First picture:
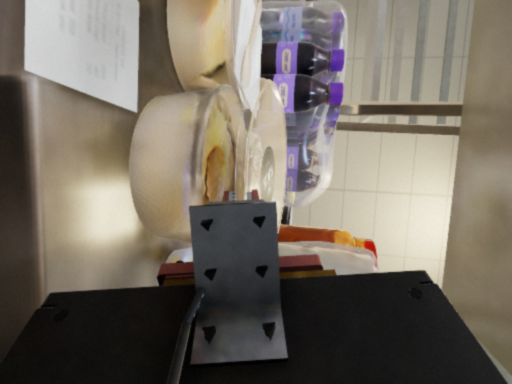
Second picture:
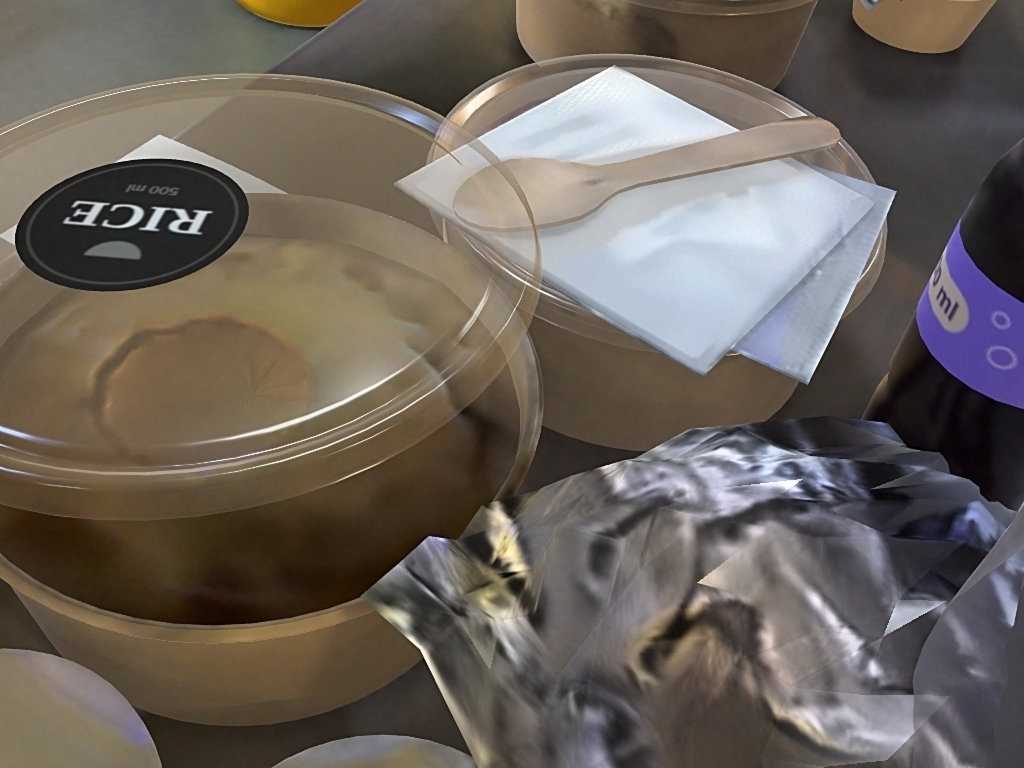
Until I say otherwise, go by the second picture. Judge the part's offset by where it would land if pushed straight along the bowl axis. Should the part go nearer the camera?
Yes

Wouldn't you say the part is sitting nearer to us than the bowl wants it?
No

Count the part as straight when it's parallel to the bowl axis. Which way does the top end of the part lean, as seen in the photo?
Left

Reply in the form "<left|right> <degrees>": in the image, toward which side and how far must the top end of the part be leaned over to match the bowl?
right 3

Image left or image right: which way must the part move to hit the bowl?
Image right

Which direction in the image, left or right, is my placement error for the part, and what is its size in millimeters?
Left, 5.7 mm

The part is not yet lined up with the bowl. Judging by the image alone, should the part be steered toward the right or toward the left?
Toward the right

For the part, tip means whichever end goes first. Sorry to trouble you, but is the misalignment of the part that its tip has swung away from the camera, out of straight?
No

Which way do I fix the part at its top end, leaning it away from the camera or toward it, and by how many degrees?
Toward the camera, 4°
